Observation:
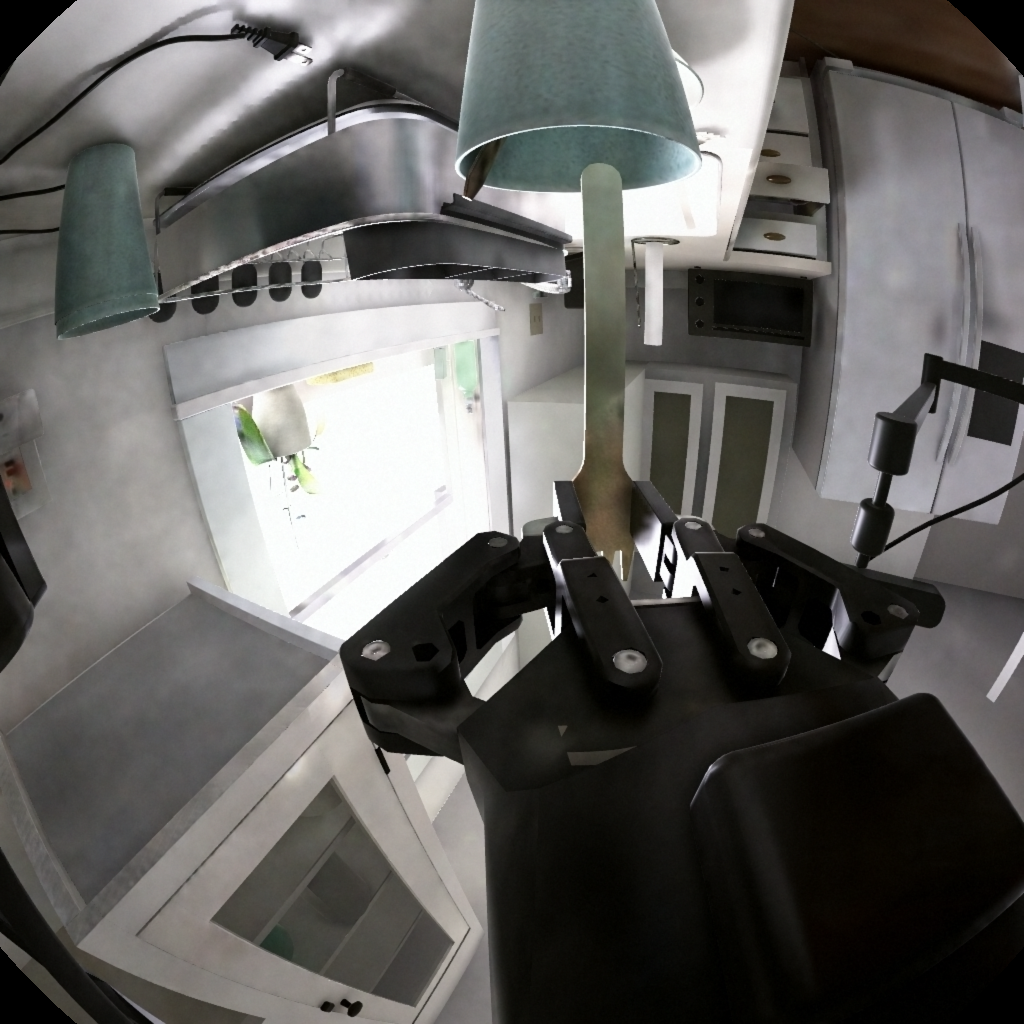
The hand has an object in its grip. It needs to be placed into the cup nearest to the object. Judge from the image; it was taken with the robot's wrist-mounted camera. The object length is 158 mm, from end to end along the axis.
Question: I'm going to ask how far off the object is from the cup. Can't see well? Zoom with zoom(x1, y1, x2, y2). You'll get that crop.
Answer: zoom(360, 0, 810, 450)
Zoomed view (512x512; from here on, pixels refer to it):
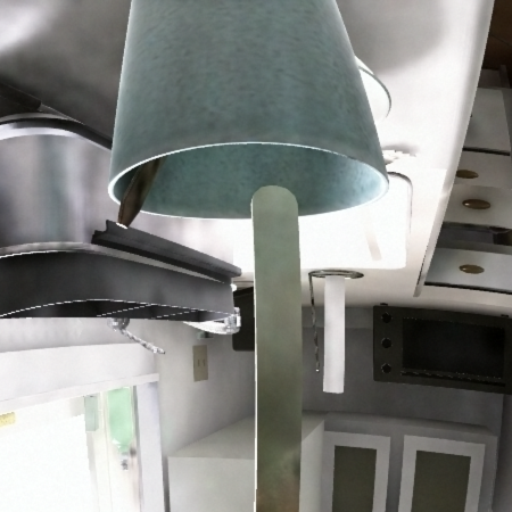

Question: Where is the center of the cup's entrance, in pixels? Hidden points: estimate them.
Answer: [249, 189]

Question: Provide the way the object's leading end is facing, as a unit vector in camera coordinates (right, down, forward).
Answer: [-0.03, -0.93, -0.37]

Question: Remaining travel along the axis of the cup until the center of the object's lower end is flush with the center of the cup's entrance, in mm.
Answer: 2.0 mm

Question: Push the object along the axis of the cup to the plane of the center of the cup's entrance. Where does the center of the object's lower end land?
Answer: [273, 181]

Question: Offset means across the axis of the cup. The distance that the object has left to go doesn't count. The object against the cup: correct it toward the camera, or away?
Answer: away

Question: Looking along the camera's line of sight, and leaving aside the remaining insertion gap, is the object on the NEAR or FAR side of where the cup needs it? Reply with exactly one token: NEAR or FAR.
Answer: NEAR

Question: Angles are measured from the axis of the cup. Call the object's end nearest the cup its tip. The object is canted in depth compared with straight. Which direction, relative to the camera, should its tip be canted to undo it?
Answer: Toward the camera

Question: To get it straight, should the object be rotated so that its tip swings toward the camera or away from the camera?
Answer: Toward the camera

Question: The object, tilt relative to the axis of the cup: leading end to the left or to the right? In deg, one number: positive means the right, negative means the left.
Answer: 1
